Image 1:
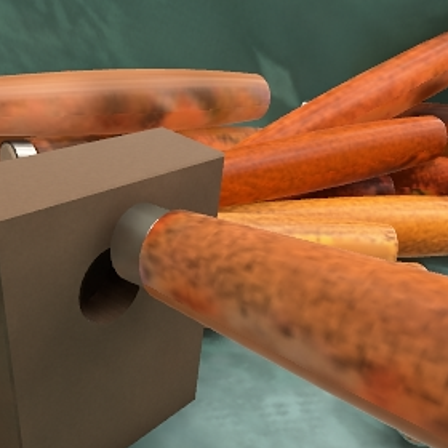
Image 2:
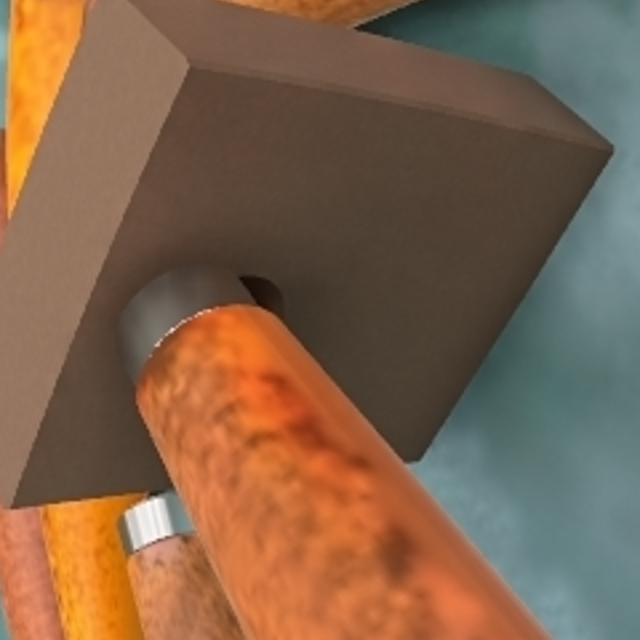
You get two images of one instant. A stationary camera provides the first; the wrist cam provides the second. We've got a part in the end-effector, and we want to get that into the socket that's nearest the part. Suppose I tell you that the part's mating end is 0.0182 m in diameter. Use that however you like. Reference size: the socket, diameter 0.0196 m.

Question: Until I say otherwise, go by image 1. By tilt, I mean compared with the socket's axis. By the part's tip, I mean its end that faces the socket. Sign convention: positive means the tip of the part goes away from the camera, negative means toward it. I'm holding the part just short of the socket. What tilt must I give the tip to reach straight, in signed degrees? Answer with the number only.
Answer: -4
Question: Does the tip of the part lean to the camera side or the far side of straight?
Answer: It leans to the far side, by 4°.
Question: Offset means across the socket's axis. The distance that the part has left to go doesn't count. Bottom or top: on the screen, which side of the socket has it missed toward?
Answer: top
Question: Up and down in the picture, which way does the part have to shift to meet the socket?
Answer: Down
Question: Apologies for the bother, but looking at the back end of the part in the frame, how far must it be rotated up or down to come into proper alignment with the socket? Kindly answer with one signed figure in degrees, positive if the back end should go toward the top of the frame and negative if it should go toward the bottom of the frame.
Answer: -5°
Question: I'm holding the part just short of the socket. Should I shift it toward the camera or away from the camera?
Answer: I should shift it away from the camera.
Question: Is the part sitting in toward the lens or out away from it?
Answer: in
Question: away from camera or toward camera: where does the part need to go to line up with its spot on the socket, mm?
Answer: away from camera, 2.5 mm
